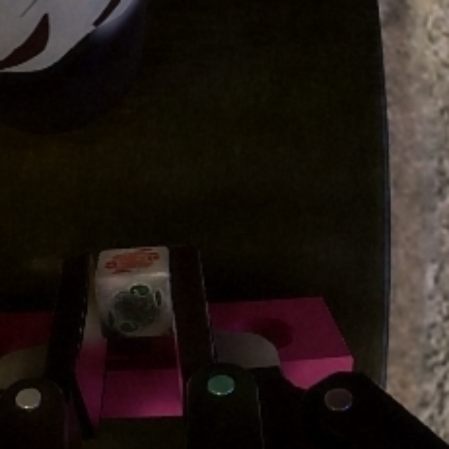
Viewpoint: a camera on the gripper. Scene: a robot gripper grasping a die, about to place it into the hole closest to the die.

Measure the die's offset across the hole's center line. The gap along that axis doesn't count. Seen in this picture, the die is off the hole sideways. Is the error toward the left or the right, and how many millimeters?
Toward the right, 5.8 mm
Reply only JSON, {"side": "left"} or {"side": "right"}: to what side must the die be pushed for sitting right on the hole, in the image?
{"side": "left"}
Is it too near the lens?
Yes
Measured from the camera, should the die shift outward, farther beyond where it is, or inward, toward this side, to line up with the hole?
Outward
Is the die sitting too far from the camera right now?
No
